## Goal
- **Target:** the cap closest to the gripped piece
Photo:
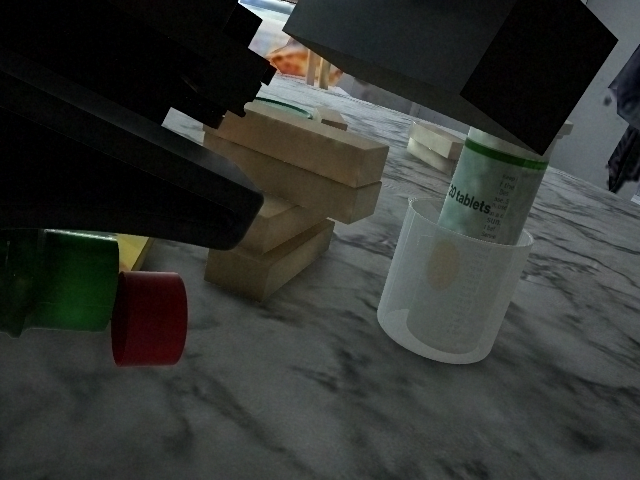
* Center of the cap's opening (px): (119, 318)
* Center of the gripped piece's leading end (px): (106, 284)
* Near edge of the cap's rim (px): (128, 320)
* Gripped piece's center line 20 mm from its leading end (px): (12, 275)
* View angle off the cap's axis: 80.1 deg
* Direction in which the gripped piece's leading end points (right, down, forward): [0.86, 0.14, 0.50]
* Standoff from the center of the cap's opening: 4 mm
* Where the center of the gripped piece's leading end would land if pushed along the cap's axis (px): (124, 285)
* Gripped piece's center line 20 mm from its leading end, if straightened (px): (11, 282)
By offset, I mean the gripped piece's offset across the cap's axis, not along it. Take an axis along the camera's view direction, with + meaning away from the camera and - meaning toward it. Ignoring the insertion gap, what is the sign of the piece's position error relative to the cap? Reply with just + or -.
-
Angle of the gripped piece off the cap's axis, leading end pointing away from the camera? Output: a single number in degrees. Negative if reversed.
2.9
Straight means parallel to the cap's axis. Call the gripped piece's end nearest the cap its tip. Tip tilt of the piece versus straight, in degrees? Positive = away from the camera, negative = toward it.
+2.9°
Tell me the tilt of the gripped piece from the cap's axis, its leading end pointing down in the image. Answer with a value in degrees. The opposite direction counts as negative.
4.7
